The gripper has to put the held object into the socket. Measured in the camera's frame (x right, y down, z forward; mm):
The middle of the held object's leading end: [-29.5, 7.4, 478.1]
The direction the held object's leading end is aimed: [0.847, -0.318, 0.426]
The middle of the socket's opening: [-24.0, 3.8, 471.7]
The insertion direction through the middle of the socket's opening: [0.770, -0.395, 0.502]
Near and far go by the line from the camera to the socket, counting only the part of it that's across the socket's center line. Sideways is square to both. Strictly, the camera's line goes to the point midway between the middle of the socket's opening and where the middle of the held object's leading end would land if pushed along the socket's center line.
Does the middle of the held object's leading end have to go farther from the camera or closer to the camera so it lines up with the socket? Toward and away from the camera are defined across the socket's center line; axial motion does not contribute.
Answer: Closer

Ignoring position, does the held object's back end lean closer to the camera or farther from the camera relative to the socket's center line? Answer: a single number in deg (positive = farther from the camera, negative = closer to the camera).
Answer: 4.9

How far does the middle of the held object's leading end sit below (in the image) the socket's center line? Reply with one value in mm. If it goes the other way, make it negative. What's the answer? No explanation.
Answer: 0.9

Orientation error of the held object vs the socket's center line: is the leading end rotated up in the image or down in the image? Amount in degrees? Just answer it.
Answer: 5.9° down
